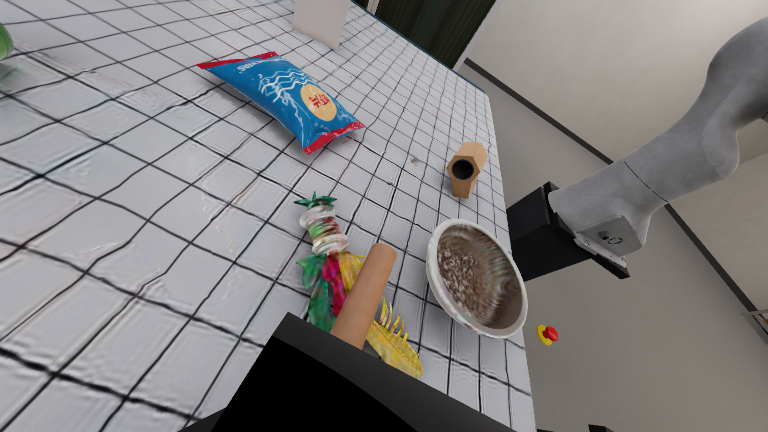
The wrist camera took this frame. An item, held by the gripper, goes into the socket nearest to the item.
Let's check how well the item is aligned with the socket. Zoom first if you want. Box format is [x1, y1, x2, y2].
[280, 120, 520, 360]
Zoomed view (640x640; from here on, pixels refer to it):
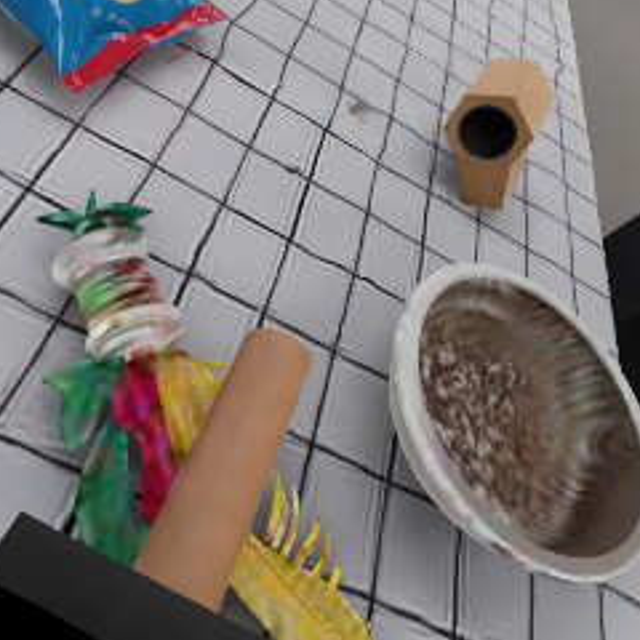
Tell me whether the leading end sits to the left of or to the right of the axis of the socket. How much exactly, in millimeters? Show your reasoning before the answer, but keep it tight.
Leading end at (278, 350), socket at (486, 133)
Gap along the axis ≈ 213.5 mm
Pushed straight in, it lands at (454, 117)
Its miss has a component of 34.6 px left
Scale that way ≈ 1.71 px/mm
Offset = 34.6 / 1.71 = 20.2 mm
Answer: 20.2 mm left
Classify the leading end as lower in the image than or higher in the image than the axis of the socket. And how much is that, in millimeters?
5.3 mm higher
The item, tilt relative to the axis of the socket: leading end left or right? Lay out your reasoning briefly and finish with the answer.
Leading end at (278, 350)
50 mm back along its center line: (223, 477)
If it were straight, that would be at (198, 455)
The difference has a component of 24.7 px right
At about 3.03 px/mm, that's 24.7 / 3.03 = 8.2 mm
Its back end leans asin(8.2 / 50) = 9° that way, so its leading end points left
Answer: left
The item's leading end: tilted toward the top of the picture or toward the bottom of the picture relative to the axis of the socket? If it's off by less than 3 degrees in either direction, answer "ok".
up
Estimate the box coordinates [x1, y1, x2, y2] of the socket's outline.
[459, 107, 514, 157]
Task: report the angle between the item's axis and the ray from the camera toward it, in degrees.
58
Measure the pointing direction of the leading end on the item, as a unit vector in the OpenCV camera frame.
[0.34, -0.69, 0.63]
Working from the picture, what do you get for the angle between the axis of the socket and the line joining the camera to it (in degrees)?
28
